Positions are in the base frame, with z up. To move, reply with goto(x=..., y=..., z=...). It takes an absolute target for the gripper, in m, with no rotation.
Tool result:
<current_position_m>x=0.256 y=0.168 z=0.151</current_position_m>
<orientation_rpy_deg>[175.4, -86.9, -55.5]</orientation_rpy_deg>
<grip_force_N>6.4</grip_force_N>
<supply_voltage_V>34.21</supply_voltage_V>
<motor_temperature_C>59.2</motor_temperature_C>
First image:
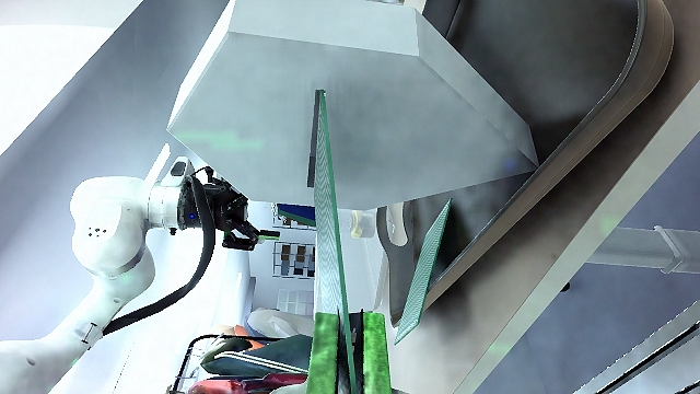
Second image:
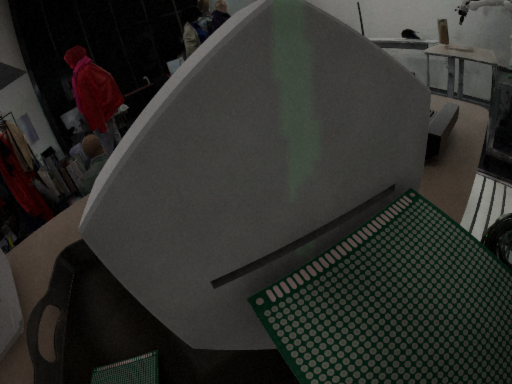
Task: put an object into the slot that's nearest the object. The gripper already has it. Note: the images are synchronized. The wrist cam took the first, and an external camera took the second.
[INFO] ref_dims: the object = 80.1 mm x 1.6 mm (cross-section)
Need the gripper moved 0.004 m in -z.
goto(x=0.256, y=0.168, z=0.147)
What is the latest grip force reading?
6.4 N
